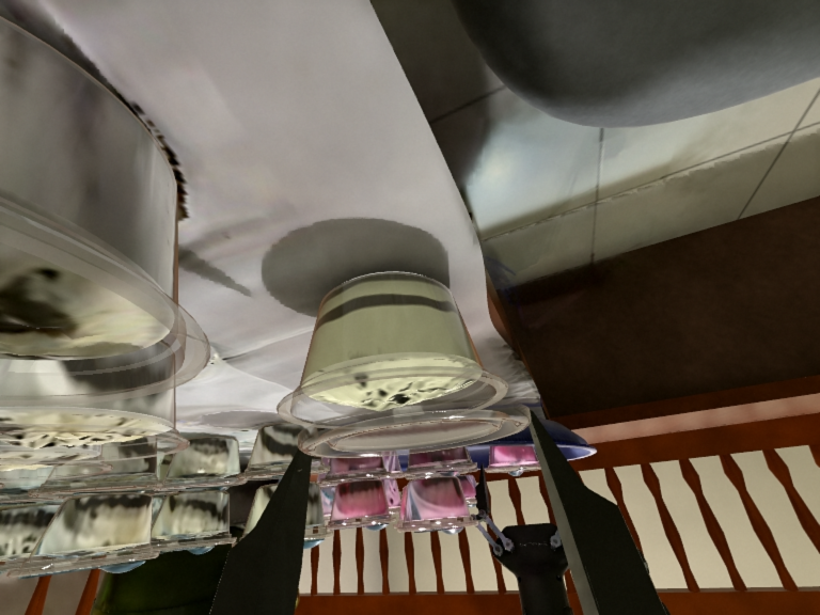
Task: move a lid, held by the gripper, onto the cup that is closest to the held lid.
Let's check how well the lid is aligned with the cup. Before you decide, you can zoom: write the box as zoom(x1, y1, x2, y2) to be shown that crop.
zoom(140, 135, 620, 615)
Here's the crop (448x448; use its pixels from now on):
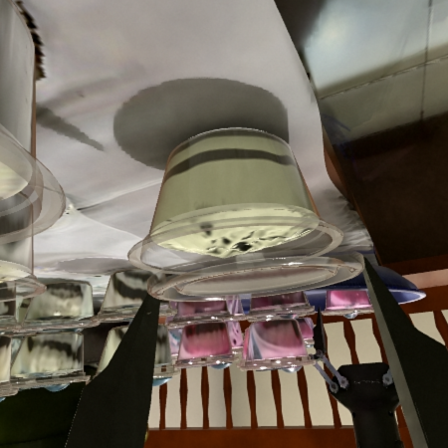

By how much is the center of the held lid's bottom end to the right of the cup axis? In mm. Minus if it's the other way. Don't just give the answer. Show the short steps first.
Leading end at x=256, y=274, cup at x=238, y=255
Gap along the axis ≈ 6.9 mm
Pushed straight on, it lands at x=254, y=256
Its miss has a component of 15.9 px to the right
Scale that way ≈ 2.57 px/mm
Offset = 15.9 / 2.57 = 6.2 mm
So: 6.2

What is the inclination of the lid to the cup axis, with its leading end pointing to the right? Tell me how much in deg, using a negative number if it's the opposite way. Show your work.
Leading end at x=256, y=274
10 mm back along its center line: x=259, y=302
If it were straight, that would be at x=259, y=302
The difference has a component of 0.1 px to the right
At about 2.68 px/mm, that's 0.1 / 2.68 = 0.0 mm
Its tail end leans asin(0.0 / 10) = 0° that way
So: 0

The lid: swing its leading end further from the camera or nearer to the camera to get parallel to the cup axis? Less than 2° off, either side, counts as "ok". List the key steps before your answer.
If it were straight, the lid would be seen about 82° from end-on
It's seen about 81° from end-on
Its tail end leans 82 - 81 = 1° nearer to the camera, so its leading end points further from the camera
So: ok

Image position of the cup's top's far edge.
x=242, y=272

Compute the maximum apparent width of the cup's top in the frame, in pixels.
219

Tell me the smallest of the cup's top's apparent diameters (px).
47

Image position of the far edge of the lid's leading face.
x=256, y=288

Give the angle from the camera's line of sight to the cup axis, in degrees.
78

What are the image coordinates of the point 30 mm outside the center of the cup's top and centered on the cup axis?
x=246, y=345

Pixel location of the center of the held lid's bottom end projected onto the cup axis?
x=240, y=274
